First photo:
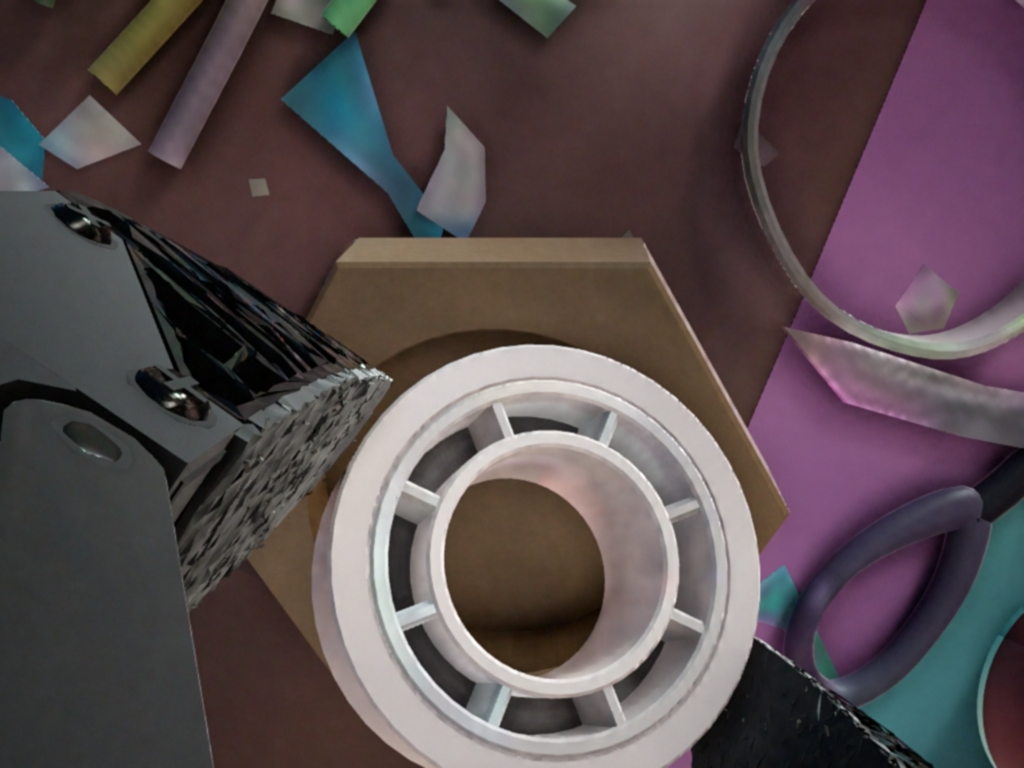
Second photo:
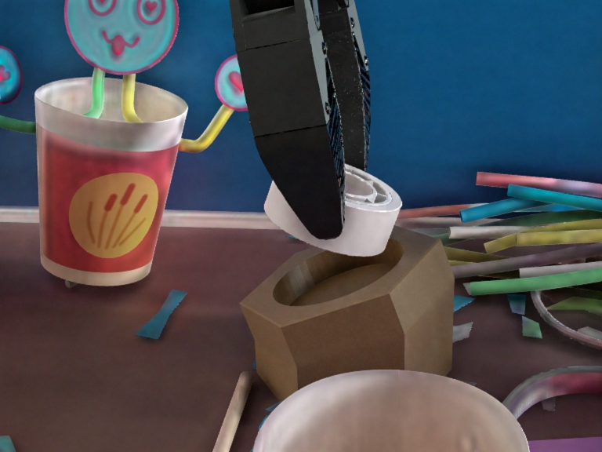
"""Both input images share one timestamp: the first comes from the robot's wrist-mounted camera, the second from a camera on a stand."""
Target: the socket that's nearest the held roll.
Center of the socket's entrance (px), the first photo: (495, 511)
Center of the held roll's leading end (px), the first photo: (510, 577)
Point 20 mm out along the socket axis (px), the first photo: (486, 577)
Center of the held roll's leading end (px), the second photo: (324, 226)
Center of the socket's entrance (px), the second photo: (337, 270)
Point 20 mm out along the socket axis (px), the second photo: (321, 227)
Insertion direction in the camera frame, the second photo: [0.35, 0.89, 0.30]
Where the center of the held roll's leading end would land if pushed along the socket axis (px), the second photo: (342, 271)
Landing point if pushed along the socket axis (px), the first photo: (516, 508)

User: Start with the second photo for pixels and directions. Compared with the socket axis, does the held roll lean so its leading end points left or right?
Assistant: Left

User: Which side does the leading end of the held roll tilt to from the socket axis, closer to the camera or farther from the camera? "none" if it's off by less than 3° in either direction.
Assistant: Farther

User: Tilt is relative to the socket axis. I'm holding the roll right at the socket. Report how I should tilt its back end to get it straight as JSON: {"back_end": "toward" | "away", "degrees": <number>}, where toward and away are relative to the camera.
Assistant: {"back_end": "away", "degrees": 7}

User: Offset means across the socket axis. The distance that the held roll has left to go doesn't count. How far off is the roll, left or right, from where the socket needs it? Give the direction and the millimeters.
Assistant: 2 mm right

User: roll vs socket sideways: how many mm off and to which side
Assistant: 2 mm, right

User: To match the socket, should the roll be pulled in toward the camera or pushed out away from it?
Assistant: Pushed out

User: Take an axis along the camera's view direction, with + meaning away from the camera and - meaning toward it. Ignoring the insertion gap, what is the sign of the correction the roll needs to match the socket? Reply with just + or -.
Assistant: +

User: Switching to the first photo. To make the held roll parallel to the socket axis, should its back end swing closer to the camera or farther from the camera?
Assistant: Farther

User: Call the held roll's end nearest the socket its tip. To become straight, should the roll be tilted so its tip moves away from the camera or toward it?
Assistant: It should be tilted so its tip moves toward the camera.
